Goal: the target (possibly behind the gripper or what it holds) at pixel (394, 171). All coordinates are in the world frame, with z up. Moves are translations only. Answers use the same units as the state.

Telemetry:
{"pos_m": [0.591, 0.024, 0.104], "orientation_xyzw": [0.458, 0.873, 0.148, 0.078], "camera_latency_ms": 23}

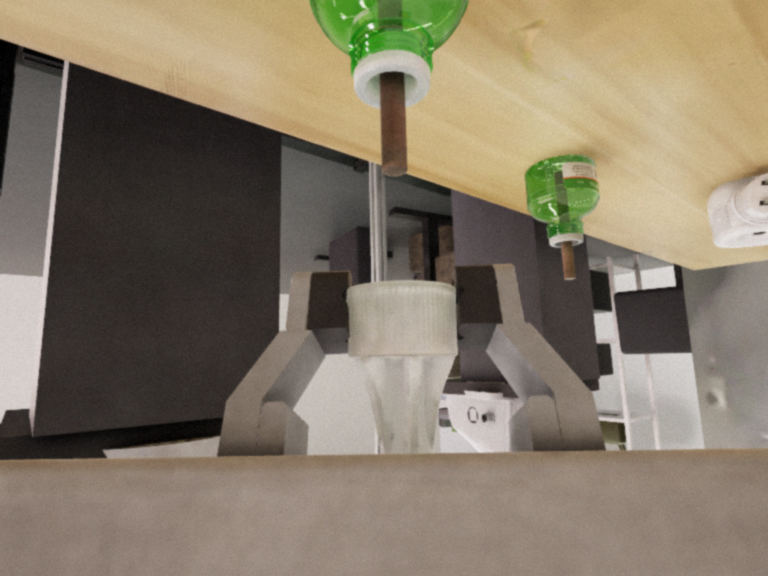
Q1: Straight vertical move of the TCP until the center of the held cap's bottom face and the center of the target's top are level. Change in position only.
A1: [0.000, 0.000, -0.031]
